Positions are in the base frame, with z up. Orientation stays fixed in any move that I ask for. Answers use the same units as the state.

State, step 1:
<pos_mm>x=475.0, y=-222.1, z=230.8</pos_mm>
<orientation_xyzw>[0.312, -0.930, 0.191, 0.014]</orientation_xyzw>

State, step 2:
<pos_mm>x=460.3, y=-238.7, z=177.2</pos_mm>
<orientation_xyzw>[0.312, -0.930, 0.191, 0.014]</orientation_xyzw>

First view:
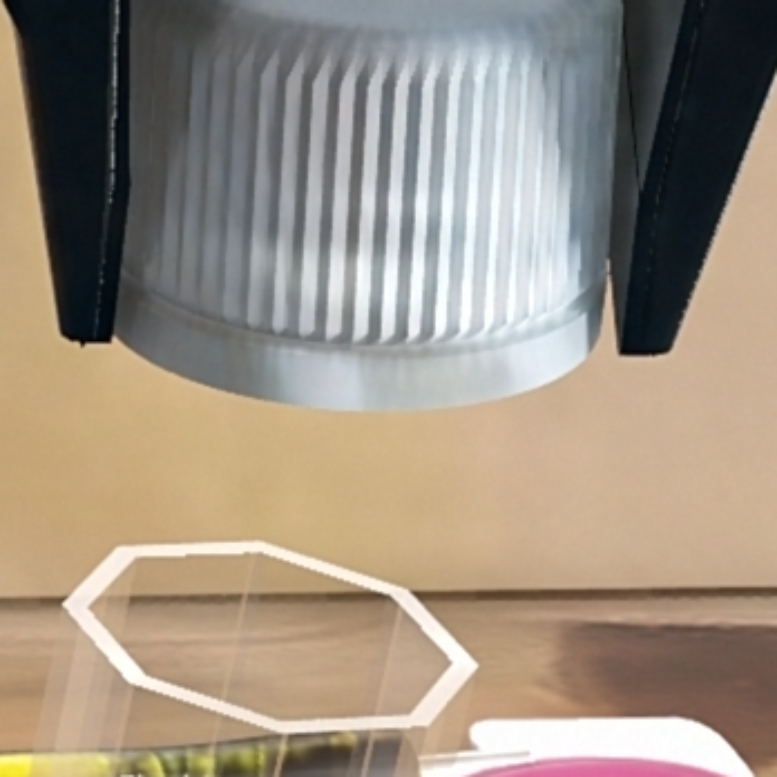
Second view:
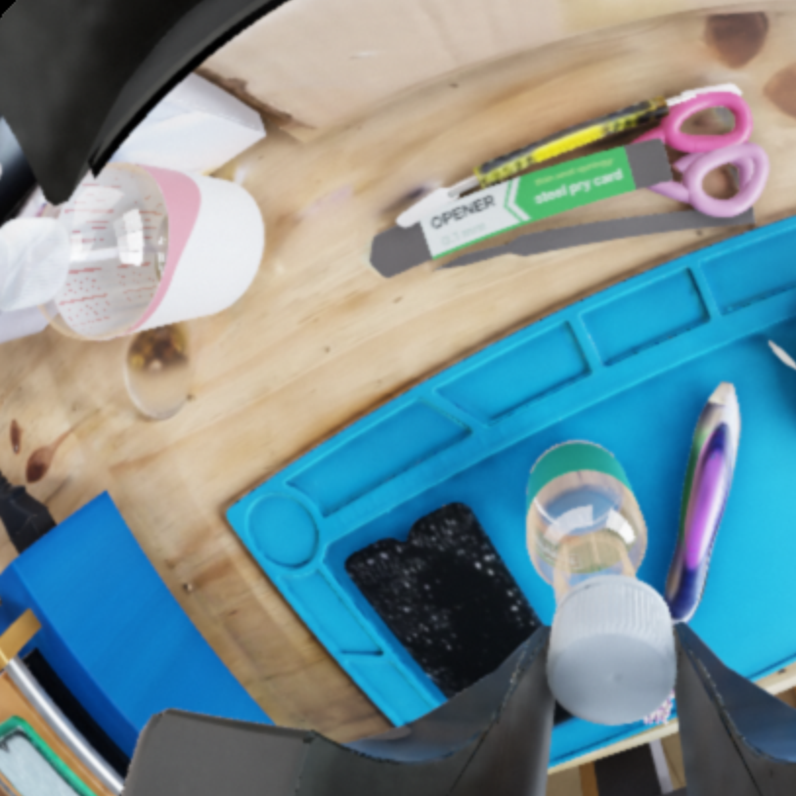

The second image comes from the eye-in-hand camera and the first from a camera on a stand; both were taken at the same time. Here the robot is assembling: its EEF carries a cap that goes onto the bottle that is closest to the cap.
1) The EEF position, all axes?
x=460.3, y=-238.7, z=177.2
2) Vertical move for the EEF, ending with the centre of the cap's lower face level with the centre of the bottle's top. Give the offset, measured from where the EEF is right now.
x=0.0, y=0.0, z=-20.8
